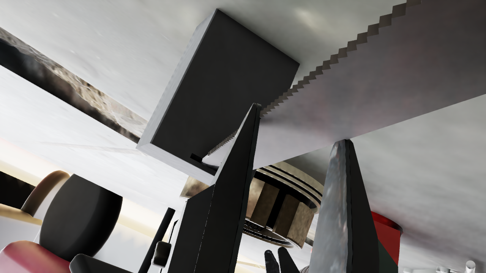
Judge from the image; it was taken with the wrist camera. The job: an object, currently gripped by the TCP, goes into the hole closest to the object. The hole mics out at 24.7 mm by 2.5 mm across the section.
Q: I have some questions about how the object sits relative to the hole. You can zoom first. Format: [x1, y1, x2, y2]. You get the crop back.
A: [130, 33, 370, 273]
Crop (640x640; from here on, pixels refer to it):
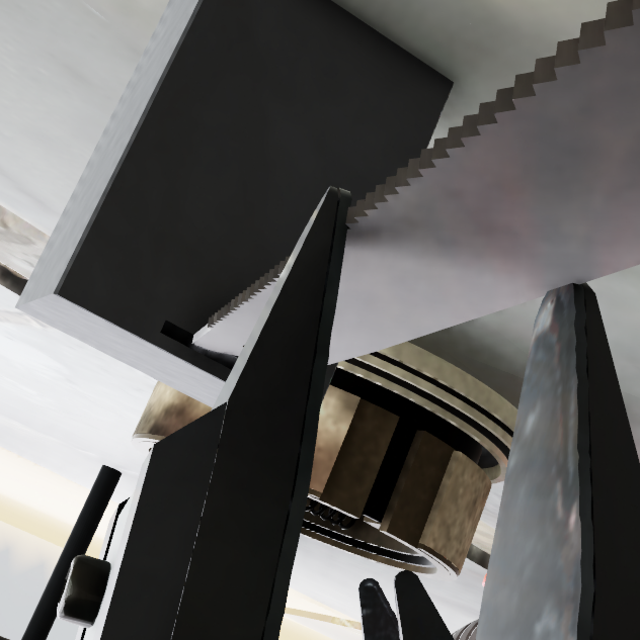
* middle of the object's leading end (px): (250, 354)
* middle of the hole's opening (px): (220, 356)
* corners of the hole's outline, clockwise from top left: (165, 319), (278, 379), (273, 391), (160, 332)
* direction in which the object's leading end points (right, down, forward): [-0.23, 0.15, 0.96]
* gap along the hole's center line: 5 mm
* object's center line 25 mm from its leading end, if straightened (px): (311, 346)
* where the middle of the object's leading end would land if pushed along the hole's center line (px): (240, 355)

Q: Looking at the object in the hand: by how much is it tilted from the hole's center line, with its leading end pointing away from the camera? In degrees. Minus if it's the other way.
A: +12

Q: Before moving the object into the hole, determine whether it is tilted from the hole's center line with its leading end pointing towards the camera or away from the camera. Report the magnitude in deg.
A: 12° away

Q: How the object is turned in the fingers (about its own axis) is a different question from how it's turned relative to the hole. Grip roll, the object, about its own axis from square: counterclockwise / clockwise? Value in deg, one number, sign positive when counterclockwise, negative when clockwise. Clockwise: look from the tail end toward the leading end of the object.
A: +7

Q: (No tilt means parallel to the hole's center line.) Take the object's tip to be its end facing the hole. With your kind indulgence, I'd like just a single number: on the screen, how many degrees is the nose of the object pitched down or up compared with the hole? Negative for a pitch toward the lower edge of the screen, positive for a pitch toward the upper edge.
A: -4°

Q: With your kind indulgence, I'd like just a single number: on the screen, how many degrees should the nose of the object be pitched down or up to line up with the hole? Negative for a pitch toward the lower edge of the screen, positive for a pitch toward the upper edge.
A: +4°

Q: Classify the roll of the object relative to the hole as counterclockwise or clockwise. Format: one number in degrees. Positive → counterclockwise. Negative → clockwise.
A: +14

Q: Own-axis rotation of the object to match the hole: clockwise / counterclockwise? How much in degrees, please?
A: 14° clockwise

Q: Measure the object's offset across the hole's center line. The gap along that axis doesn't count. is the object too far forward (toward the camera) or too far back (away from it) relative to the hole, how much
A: too far back, 4 mm
